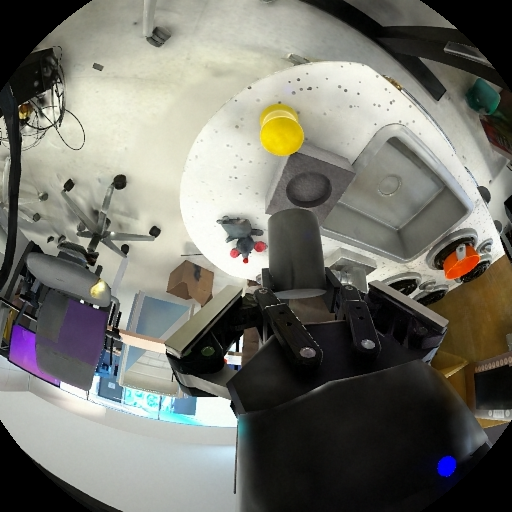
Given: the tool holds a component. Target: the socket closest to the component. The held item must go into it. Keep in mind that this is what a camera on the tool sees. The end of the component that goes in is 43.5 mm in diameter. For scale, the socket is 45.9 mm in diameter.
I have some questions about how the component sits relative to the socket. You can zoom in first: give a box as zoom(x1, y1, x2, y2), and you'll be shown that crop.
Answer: zoom(230, 130, 410, 310)
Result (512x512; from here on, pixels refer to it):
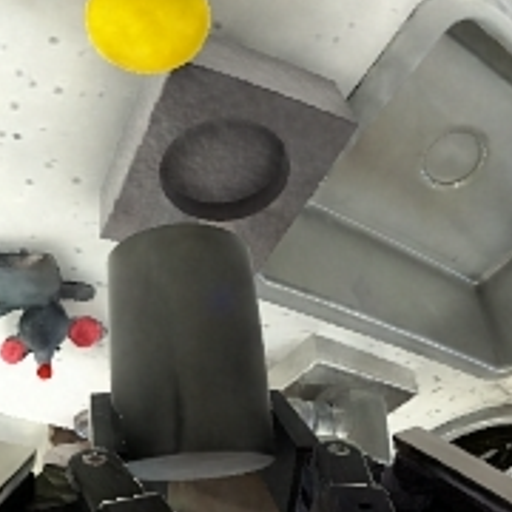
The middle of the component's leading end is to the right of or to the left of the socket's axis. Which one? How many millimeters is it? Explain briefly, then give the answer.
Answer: Leading end at (178,261), socket at (225,173)
Gap along the axis ≈ 39.8 mm
Pushed straight in, it lands at (169,178)
Its miss has a component of 55.9 px to the left
Scale that way ≈ 2.89 px/mm
Offset = 55.9 / 2.89 = 19.3 mm
So: Left, 19.3 mm
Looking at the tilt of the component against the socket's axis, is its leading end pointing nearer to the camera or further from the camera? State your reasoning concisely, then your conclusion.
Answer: If it were straight, the component would be seen about 46° from end-on
It's seen about 61° from end-on
Its tail end leans 61 - 46 = 15° further from the camera, so its leading end points nearer to the camera
So: Nearer
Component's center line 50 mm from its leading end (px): (192,425)
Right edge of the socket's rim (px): (290,164)
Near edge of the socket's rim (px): (217,118)
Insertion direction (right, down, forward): [0.04, -0.82, 0.56]
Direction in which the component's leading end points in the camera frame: [-0.01, -0.94, 0.35]
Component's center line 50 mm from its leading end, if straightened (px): (190,407)
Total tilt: 15°
